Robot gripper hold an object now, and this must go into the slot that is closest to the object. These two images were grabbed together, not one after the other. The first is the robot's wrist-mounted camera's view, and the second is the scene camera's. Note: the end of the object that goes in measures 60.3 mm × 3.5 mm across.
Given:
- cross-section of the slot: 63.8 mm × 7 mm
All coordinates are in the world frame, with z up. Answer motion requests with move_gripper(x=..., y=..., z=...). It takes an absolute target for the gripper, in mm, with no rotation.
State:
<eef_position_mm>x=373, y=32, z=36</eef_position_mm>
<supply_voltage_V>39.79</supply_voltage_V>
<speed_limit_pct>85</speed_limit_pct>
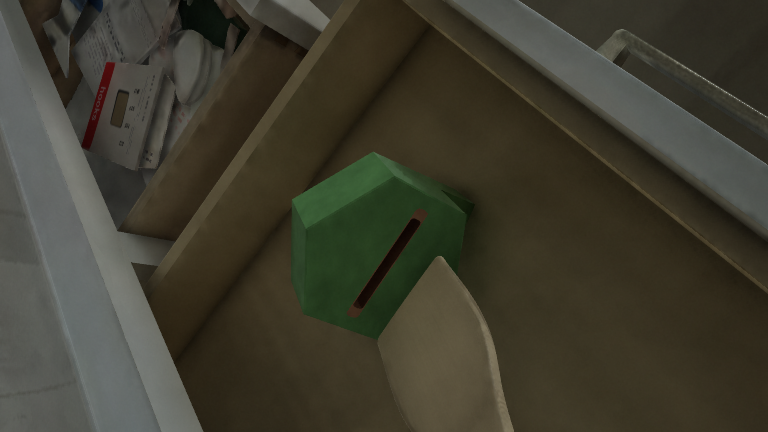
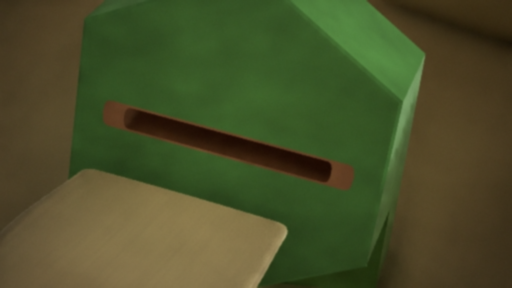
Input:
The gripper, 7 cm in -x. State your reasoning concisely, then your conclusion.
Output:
Now at x=373, y=32, z=36
Move by x=-70, y=0, z=0
x: 373 - 70 = 303
y: 32 + 0 = 32
z: 36 + 0 = 36
Final answer: move_gripper(x=303, y=32, z=36)
